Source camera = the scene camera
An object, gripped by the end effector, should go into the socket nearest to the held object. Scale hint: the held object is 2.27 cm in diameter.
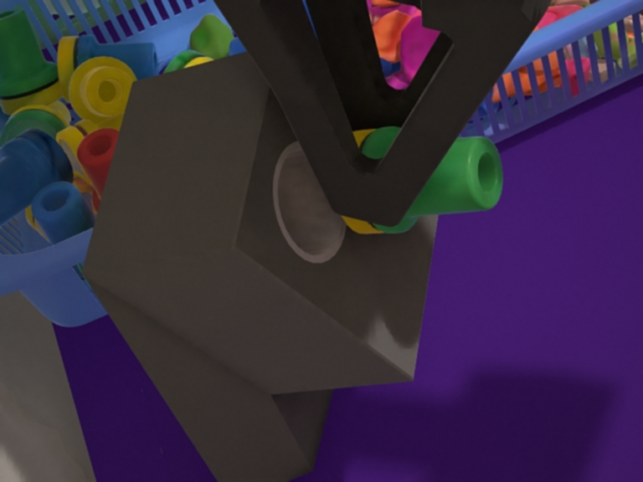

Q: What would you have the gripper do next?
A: Swing the object's tail end 5.5° up in the image, pivoting on its leading end. Shift the object 2.1 mm down in the image and 9.7 mm towards the camera. Then push it straight in.

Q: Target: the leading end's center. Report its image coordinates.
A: [359, 182]

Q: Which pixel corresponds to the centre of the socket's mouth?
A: [311, 201]

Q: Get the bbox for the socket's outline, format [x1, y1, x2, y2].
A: [277, 148, 342, 255]

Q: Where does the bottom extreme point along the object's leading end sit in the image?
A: [364, 233]

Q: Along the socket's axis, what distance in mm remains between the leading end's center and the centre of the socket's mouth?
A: 6.7 mm

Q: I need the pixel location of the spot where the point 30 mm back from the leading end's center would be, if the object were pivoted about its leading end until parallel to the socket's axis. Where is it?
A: [479, 159]

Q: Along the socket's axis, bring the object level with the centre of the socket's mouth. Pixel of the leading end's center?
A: [334, 187]

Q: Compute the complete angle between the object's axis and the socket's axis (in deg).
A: 5.6°
